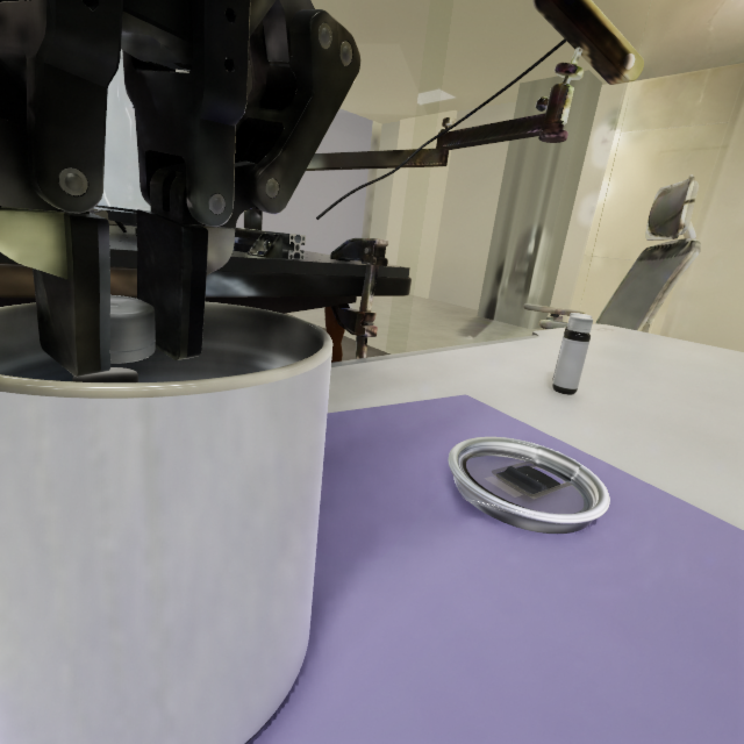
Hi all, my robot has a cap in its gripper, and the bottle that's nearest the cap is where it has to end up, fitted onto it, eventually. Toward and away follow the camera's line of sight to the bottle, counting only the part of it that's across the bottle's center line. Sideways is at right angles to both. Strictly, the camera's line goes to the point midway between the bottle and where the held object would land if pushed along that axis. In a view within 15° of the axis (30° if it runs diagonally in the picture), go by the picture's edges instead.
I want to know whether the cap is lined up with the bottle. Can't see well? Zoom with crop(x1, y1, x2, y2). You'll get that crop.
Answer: crop(10, 270, 170, 430)
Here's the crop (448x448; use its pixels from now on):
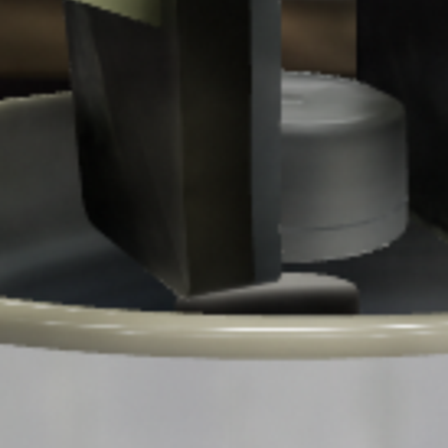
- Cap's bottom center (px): (289, 223)
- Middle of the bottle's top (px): (270, 296)
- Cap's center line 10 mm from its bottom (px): (287, 130)
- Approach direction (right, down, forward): [-0.11, 0.95, 0.30]
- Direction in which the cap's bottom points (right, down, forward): [-0.20, 0.91, 0.36]
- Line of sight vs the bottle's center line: 72°
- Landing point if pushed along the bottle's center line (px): (295, 290)
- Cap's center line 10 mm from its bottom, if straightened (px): (282, 127)
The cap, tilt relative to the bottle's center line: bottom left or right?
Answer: Left
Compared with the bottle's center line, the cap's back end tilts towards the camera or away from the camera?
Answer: Towards
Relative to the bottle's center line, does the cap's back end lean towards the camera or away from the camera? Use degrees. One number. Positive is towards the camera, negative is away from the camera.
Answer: +6
